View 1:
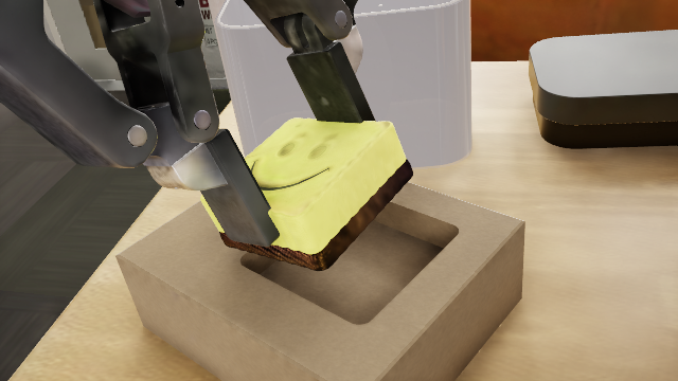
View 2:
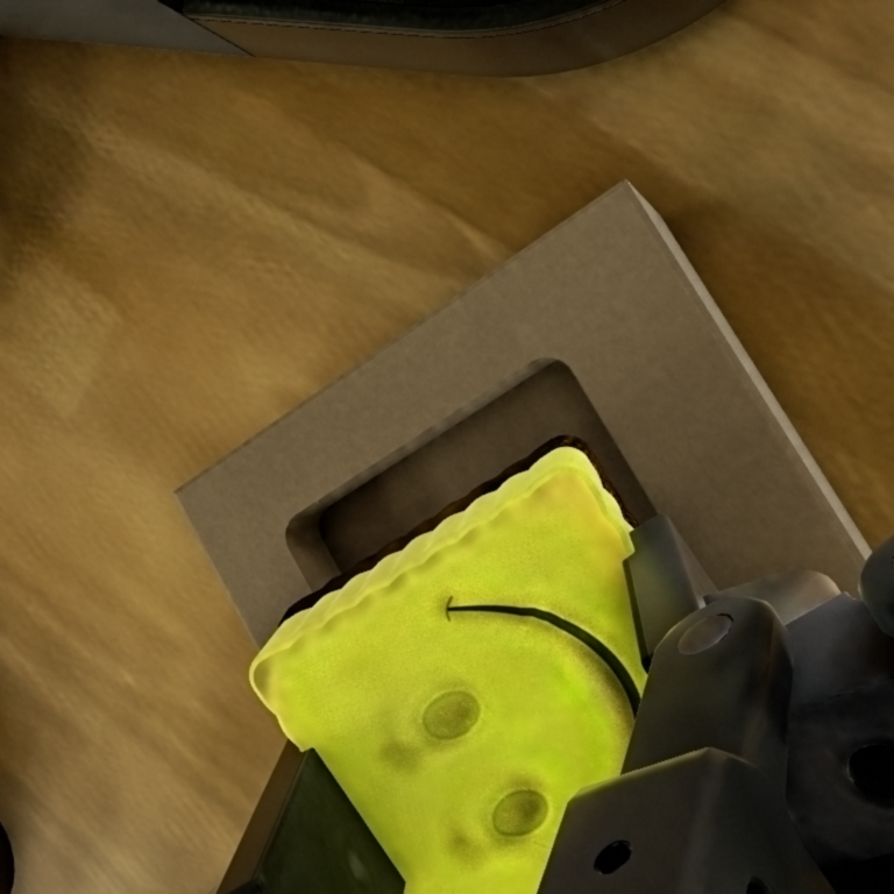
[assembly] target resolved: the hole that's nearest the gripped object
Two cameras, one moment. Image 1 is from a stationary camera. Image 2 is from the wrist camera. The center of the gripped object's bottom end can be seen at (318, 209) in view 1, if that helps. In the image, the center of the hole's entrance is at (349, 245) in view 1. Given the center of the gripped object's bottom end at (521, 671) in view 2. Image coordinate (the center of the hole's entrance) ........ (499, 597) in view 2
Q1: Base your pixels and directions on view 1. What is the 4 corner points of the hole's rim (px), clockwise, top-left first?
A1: (234, 261), (338, 182), (463, 228), (362, 329)
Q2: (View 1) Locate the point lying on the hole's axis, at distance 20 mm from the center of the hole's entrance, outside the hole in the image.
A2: (342, 198)
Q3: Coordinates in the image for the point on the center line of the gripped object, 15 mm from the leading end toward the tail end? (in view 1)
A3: (300, 174)
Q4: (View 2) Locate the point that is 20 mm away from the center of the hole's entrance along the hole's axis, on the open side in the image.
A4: (457, 626)
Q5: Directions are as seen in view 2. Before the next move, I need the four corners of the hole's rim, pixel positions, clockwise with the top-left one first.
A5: (276, 527), (556, 345), (758, 680), (445, 834)
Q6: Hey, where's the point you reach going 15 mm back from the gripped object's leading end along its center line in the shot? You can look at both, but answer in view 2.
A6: (517, 715)
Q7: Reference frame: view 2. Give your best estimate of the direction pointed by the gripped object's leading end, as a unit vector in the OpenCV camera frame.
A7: [0.11, -0.17, 0.98]
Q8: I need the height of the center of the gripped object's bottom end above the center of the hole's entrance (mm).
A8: 12.7
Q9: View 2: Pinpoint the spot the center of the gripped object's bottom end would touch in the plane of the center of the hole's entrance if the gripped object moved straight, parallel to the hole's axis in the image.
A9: (543, 649)
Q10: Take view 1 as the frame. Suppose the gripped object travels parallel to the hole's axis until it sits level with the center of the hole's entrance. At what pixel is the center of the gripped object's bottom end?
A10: (322, 238)
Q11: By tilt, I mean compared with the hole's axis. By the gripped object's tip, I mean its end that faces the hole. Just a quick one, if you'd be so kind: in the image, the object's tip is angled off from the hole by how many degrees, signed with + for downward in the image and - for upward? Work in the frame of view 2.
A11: -6°
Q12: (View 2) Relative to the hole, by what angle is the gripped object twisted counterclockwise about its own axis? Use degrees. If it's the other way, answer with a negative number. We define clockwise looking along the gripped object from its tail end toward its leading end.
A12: 1
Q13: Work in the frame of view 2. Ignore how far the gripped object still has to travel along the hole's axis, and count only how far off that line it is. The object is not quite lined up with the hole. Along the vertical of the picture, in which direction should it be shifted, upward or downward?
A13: Upward
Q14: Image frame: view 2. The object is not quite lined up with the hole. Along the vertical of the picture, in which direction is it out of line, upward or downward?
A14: Downward
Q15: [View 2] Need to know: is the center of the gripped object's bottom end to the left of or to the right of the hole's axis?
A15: right
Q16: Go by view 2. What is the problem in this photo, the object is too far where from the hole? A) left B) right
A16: B
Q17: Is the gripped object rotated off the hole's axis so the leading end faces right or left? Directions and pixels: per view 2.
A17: left
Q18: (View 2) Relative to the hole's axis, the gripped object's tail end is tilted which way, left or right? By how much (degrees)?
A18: 13° right
